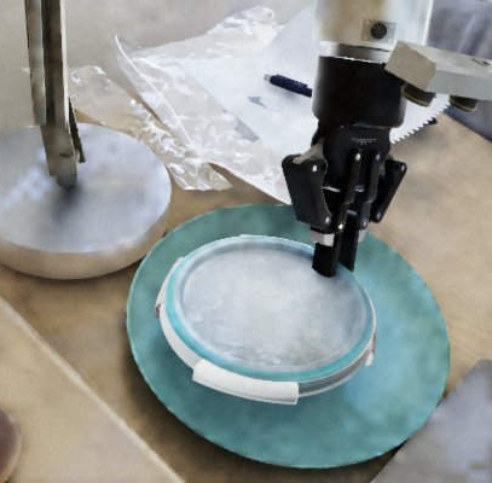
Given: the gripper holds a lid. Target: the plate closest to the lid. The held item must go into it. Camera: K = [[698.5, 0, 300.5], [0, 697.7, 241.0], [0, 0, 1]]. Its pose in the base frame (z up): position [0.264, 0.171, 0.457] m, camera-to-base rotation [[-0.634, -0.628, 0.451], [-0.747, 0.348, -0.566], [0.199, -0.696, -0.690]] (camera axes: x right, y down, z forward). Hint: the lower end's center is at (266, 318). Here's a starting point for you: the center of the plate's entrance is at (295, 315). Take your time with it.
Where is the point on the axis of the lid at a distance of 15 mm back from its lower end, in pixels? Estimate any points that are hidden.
(269, 304)
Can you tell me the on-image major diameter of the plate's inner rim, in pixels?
319
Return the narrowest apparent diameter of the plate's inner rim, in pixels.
247
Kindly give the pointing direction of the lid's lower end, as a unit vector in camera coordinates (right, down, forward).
[-0.17, 0.79, 0.59]
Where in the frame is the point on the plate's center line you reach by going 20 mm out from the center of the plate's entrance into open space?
(300, 300)
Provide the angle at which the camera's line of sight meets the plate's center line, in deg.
40
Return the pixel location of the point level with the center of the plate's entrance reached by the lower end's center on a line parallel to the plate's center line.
(264, 328)
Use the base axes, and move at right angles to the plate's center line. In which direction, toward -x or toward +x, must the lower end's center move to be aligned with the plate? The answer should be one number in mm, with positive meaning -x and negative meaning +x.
4
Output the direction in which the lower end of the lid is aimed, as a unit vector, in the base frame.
[-0.12, 0.07, -0.99]
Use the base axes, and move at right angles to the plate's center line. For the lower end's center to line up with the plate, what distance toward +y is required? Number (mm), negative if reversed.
-30
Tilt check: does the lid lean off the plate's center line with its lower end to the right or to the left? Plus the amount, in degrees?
3° right
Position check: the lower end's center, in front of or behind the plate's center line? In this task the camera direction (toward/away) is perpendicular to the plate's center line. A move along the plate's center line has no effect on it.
In front
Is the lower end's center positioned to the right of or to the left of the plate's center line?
Left
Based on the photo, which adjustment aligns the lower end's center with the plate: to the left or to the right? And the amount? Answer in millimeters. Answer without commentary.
21 mm right
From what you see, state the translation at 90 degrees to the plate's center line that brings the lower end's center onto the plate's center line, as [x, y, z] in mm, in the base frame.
[-3.6, -30.1, 0.0]
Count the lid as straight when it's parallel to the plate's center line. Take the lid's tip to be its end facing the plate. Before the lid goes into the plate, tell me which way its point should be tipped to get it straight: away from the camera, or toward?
Away
